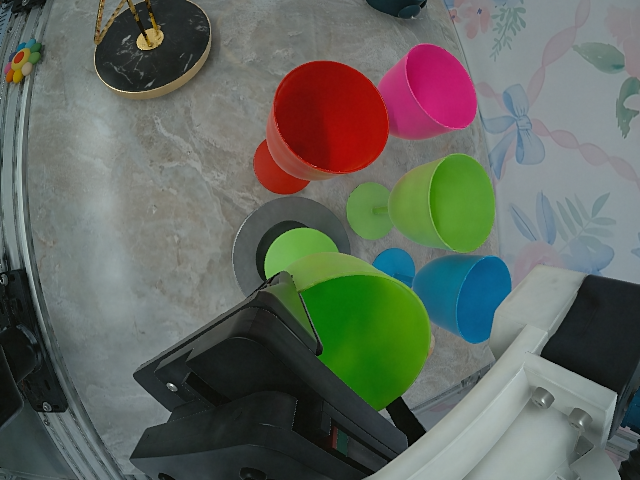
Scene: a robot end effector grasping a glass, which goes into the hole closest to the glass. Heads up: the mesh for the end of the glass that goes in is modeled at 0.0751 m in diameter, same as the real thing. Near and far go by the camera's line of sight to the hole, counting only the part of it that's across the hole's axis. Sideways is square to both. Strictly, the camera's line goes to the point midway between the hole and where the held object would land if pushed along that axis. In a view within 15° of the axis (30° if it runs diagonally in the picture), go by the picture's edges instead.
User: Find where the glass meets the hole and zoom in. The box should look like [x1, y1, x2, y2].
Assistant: [230, 130, 490, 390]
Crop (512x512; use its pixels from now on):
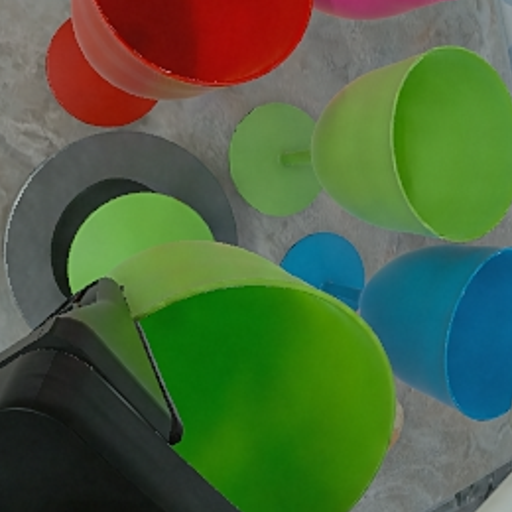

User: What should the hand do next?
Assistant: Tilt the glass's rear end 9.8° up in the image and 3.9° away from the camera, pivoting on its leading end. Shift the glass 3.0 mm up in the image and 5.5 mm toward the camera. Then push it straight in.

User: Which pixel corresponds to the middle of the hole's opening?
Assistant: (126, 253)

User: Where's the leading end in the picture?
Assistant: (144, 267)

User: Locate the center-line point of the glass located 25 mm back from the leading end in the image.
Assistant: (151, 281)

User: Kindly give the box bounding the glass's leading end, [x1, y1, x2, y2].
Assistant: [68, 192, 217, 338]

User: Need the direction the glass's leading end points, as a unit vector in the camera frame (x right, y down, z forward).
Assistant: [-0.18, -0.17, 0.97]

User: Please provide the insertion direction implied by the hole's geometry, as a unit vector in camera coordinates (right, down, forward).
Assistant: [-0.31, -0.04, 0.95]

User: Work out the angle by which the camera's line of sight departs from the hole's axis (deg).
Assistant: 14.6

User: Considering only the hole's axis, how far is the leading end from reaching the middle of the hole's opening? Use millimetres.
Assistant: Unclear from nearly end-on: about 3 to 35 mm. A look from the side would help.

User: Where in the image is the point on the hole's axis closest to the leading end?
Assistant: (137, 257)

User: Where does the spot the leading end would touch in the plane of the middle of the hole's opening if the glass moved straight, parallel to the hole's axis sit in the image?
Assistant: (133, 262)

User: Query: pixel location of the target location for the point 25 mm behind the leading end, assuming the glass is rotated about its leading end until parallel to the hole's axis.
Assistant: (158, 274)
